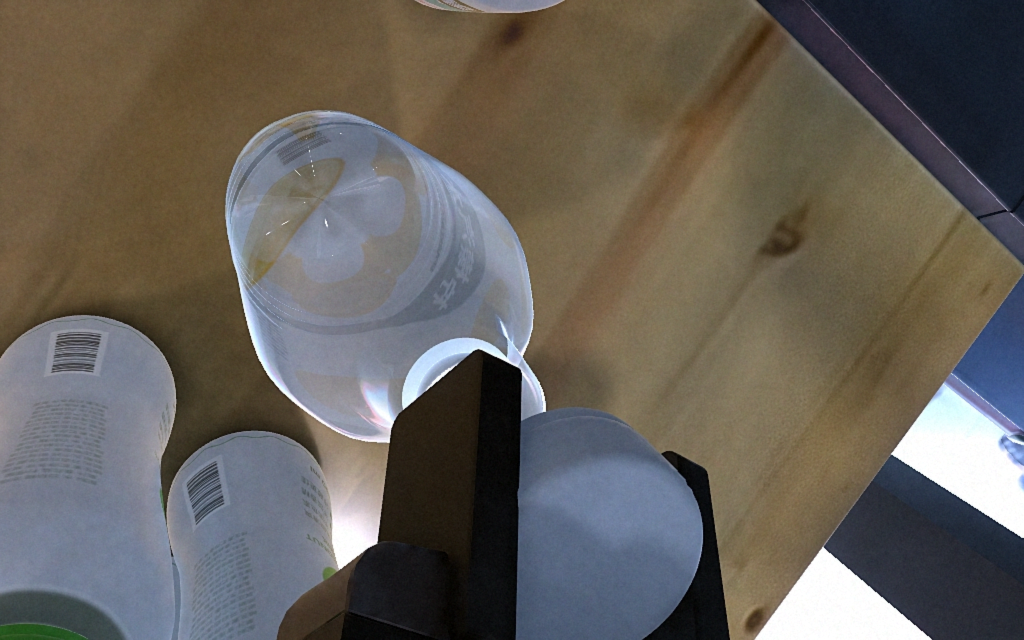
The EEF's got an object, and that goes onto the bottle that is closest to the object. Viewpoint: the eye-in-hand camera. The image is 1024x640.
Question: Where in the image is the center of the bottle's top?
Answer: (479, 419)
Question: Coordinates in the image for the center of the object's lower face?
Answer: (557, 507)
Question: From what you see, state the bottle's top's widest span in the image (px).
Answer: 144 px
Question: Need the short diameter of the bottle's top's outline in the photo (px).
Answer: 123 px
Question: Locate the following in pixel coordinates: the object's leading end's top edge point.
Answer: (558, 406)
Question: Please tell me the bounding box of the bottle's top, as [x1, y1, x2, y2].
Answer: [408, 352, 546, 485]
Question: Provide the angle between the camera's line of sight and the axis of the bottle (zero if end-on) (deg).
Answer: 30°
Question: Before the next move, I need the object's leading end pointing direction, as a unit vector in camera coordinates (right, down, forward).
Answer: [-0.33, -0.29, 0.90]
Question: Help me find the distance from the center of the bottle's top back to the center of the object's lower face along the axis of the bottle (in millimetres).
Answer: 35.2 mm
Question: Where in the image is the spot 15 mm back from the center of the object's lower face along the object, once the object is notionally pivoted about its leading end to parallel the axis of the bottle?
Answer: (602, 567)
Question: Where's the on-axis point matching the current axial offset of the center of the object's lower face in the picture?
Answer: (554, 523)
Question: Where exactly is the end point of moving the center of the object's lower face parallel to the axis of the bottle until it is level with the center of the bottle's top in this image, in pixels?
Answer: (481, 406)
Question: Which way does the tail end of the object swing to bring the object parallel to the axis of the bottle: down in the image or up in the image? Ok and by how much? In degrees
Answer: Down, 1°
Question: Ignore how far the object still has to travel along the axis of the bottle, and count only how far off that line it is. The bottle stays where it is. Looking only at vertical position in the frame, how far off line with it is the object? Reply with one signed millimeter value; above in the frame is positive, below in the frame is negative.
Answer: +2.4 mm
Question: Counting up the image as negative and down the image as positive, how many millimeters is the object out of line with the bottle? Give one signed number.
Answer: -2.4 mm
